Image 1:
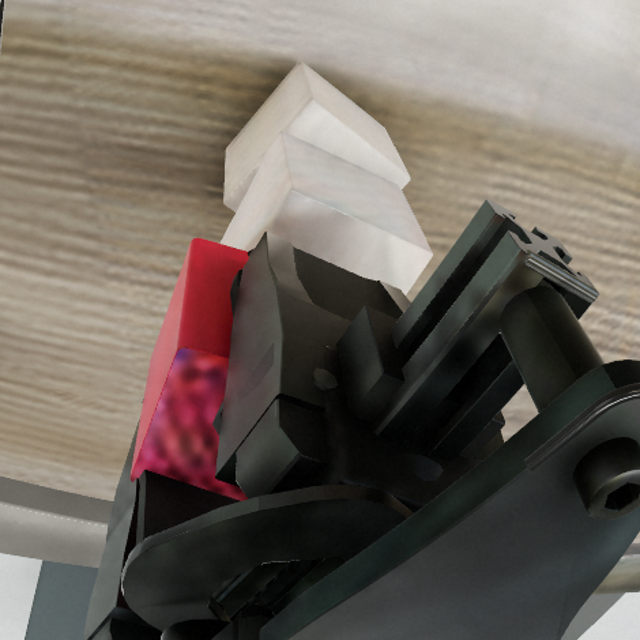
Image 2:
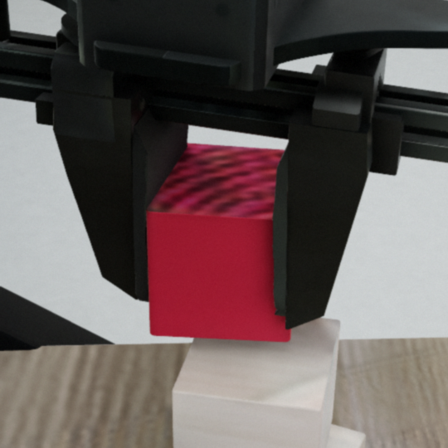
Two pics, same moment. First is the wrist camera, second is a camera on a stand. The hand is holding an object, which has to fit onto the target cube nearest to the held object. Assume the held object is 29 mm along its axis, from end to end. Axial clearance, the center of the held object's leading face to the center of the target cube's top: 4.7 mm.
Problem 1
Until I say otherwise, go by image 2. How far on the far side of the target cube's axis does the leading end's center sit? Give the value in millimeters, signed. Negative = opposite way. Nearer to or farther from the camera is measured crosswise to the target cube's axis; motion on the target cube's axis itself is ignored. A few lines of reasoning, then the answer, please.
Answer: Image 2: leading end at (227, 297), target cube at (261, 351)
Image 1: leading end at (247, 324), target cube at (325, 290)
Let g be the gap along the axis, d the offset away from image 2's camera, and s the offset to the right in image 2
s ≈ -7.3 mm
In image 2 it looks 11.6 mm out along the axis: 0.77 g + 0.64 d + 0.01 s = 11.6
In image 1 it looks -14.6 mm across the axis (right is positive): -0.89 d + 0.45 s = -14.6
Solving: g = 4.6 mm, d = 12.7 mm
Answer: 12.7

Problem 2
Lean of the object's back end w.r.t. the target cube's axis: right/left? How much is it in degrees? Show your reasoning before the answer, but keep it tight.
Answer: Leading end at (227, 297)
20 mm back along its center line: (229, 219)
If it were straight, that would be at (228, 219)
The difference has a component of 0.6 px right
At about 4.93 px/mm, that's 0.6 / 4.93 = 0.1 mm
Its back end leans asin(0.1 / 20) = 0° that way
Answer: 0°

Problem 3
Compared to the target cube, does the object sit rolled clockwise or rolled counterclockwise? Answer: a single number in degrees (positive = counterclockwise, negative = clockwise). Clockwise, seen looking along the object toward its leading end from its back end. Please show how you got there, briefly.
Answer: Across its leading end, its midline runs from (160, 293) to (293, 300)
Matched to the target cube, that would run from (162, 289) to (293, 305)
So it's rolled about 7° counterclockwise
Answer: 7

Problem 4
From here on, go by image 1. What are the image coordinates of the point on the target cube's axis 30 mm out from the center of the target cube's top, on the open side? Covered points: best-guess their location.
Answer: (346, 404)

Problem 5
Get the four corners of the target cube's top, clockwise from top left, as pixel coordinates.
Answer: (291, 190), (436, 255), (352, 374), (216, 323)

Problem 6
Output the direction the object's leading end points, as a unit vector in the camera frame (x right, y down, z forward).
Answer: [0.03, -0.50, 0.87]

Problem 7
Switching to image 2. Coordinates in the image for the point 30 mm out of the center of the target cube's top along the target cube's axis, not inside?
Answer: (265, 231)

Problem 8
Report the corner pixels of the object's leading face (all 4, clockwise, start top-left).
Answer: (171, 256), (297, 263), (290, 342), (148, 336)

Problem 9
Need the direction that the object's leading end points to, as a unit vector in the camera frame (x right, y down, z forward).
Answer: [-0.11, 0.87, 0.49]

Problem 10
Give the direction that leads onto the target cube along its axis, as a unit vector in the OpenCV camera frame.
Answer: [-0.11, 0.87, 0.49]

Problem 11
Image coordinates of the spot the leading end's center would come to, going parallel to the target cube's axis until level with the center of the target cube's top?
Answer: (227, 314)

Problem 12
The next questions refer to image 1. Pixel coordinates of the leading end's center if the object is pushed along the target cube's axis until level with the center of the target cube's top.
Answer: (247, 309)

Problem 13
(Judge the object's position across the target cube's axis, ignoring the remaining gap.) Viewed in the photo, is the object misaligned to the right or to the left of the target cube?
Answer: Left
